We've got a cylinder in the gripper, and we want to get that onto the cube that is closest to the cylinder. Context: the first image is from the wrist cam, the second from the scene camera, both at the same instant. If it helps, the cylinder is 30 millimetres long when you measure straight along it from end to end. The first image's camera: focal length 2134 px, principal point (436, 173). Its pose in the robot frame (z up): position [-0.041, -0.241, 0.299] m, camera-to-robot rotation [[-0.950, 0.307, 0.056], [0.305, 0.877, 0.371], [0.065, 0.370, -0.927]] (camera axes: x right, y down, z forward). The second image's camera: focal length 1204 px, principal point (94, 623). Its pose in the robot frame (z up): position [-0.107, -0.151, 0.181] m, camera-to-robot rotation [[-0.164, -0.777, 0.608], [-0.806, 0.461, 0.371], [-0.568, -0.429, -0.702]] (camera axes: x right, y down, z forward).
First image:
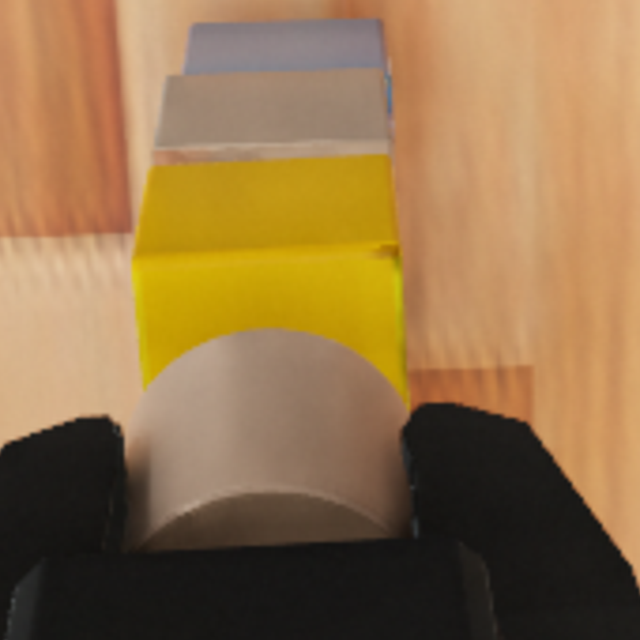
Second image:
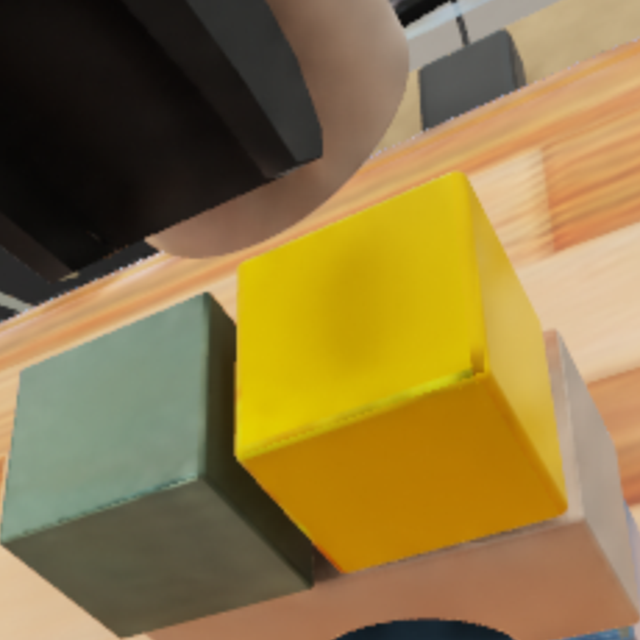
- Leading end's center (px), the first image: (270, 456)
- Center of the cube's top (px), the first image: (274, 370)
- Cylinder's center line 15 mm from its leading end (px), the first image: (270, 538)
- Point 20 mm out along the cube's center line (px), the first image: (273, 460)
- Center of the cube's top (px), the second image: (345, 310)
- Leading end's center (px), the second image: (264, 133)
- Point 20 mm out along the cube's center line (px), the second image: (259, 185)
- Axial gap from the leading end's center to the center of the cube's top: 25.0 mm
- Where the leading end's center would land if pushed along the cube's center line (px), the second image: (373, 298)
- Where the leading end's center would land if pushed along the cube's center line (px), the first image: (272, 344)
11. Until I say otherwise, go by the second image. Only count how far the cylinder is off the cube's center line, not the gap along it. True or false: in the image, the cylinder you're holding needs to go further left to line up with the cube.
True
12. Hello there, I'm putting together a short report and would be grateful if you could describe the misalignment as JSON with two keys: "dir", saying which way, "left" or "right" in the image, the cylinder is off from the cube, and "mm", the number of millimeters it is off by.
{"dir": "right", "mm": 3.0}
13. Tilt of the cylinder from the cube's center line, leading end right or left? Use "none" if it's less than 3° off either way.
none
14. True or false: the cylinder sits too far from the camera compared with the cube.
False
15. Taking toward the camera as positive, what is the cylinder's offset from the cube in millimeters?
1.1 mm
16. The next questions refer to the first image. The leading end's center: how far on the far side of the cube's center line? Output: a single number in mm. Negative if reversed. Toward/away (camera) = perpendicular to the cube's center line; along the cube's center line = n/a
-3.2
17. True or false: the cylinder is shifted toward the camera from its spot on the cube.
True
